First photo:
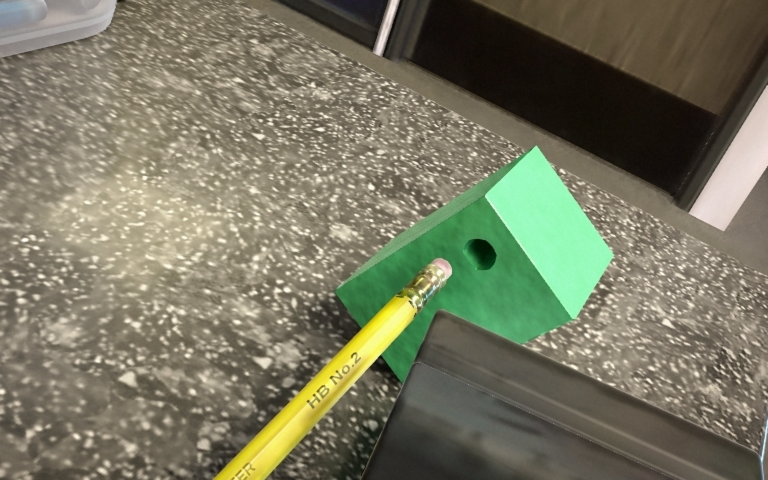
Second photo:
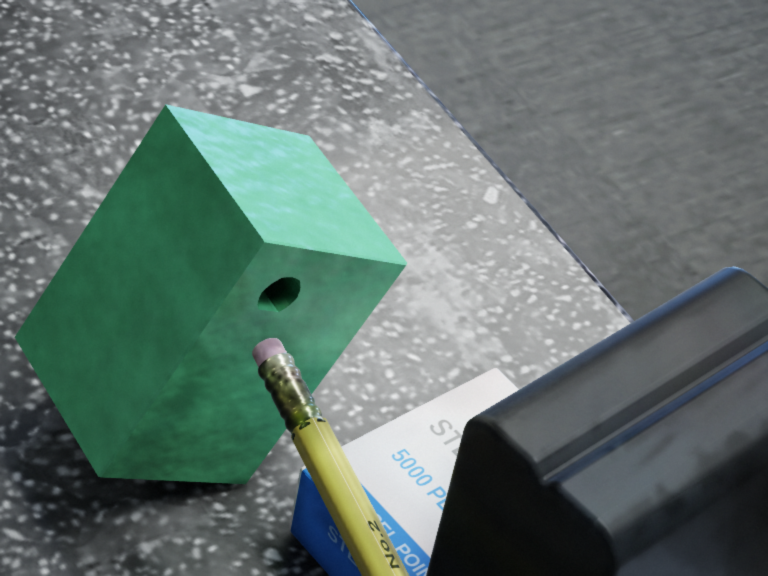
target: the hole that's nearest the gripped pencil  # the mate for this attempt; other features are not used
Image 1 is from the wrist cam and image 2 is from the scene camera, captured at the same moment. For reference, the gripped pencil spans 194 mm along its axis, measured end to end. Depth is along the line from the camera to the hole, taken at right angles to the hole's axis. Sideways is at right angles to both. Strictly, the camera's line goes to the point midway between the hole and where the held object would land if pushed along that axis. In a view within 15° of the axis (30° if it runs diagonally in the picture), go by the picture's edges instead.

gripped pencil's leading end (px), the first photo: (443, 266)
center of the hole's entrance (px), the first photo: (479, 254)
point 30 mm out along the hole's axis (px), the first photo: (433, 304)
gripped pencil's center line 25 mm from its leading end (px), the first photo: (394, 317)
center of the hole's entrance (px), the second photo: (279, 295)
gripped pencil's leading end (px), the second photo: (265, 345)
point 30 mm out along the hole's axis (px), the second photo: (354, 401)
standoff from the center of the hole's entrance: 7.2 mm
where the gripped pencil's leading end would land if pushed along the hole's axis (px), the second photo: (247, 320)
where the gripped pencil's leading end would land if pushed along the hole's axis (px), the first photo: (453, 255)
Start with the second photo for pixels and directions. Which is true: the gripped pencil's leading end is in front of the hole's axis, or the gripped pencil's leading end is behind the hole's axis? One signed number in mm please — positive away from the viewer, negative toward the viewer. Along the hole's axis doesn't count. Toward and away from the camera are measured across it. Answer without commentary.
0.9
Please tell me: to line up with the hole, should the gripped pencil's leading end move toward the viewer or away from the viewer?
toward
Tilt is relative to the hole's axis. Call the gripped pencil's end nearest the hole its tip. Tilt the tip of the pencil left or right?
Left
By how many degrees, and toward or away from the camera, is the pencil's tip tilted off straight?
7 degrees, toward the camera.
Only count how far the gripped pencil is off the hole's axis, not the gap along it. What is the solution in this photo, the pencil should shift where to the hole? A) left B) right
B
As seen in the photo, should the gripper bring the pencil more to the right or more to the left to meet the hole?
It should bring it more to the right.
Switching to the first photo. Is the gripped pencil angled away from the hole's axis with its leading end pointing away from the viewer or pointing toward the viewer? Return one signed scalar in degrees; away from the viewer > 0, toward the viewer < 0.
-9
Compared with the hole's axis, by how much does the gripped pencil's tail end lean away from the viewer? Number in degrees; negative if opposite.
9
